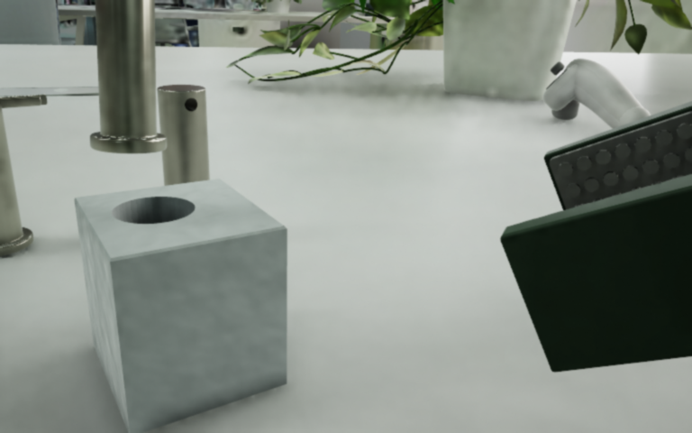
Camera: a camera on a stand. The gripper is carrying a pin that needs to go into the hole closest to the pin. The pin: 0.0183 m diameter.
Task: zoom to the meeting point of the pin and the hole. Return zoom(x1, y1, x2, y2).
zoom(0, 0, 340, 340)
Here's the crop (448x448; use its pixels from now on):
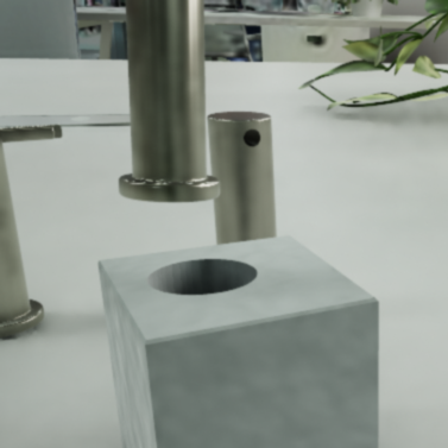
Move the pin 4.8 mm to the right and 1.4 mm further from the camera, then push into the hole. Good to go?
Not yet. Swing the pin's top 4° to the left and 5° nearer to the camera, pivoting on its lower end. Then make that move, and push it straight in.
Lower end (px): [170, 195]
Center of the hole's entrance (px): [203, 275]
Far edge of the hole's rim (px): [201, 259]
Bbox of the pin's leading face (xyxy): [119, 188, 220, 203]
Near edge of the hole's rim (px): [205, 294]
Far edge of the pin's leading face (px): [170, 188]
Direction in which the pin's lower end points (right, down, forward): [-0.07, 0.97, 0.25]
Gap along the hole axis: 17.4 mm
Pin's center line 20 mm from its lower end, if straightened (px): [160, 89]
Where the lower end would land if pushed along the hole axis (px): [178, 279]
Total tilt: 6°
